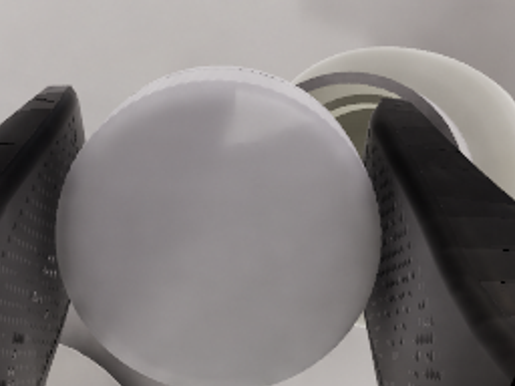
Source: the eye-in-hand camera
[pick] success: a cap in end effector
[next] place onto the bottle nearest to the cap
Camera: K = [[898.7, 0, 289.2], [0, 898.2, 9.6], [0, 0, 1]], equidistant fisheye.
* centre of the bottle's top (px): [346, 190]
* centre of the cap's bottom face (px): [221, 210]
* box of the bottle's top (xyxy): [232, 71, 467, 309]
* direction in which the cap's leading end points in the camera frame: [-0.05, -0.01, 1.00]
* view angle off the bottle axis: 10.6°

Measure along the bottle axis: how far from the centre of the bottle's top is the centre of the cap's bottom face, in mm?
Hard to tell when looking along the axis: about 4 to 17 mm. A side view would help.
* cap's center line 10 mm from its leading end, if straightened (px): [195, 213]
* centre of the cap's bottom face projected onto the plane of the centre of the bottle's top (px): [241, 209]

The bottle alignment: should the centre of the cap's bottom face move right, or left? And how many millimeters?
15.3 mm right

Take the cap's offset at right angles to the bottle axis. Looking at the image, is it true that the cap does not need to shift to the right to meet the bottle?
No

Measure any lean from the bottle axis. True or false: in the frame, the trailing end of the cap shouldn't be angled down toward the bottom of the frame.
True

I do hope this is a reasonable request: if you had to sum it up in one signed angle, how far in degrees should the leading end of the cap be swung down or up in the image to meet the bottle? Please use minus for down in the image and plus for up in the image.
-11.9°

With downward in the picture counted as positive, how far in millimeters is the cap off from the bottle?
+2.7 mm

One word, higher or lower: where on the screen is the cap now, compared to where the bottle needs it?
lower

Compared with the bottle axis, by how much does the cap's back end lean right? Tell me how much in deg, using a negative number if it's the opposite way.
16.5
